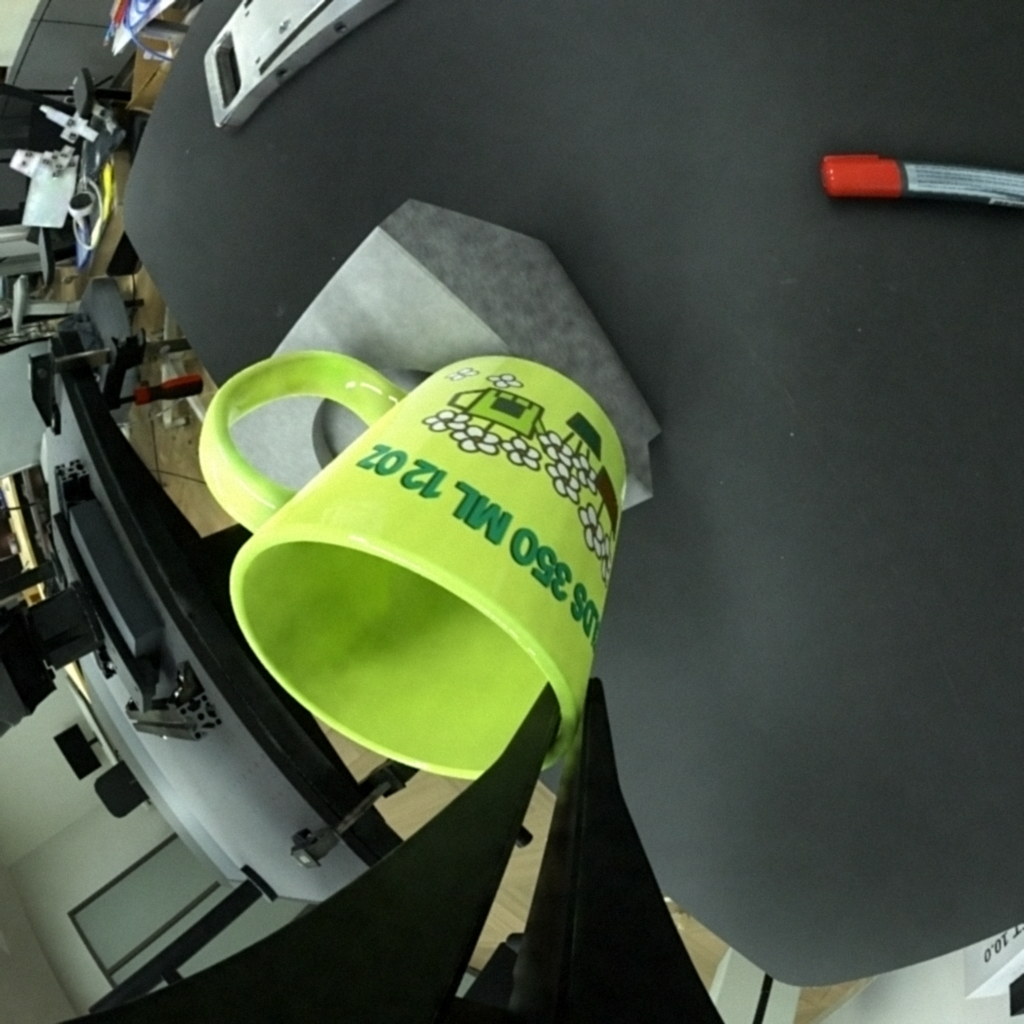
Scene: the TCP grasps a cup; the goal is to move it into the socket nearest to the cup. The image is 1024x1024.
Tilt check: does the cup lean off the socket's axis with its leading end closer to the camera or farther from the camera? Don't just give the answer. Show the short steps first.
If it were straight, the cup would be seen about 45° from end-on
It's seen about 35° from end-on
Its rear end leans 45 - 35 = 10° closer to the camera, so its leading end points farther from the camera
Answer: Farther

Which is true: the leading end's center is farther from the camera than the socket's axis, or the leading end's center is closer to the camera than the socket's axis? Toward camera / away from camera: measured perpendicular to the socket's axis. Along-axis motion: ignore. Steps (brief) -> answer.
Leading end at [507, 467], socket at [416, 463]
Gap along the axis ≈ 11.2 mm
Pushed straight in, it lands at [511, 446]
Its miss has a component of 40.5 px closer to the camera
Scale that way ≈ 1.87 px/mm
Offset = 40.5 / 1.87 = 21.7 mm
Answer: Closer
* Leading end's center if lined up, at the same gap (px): [409, 483]
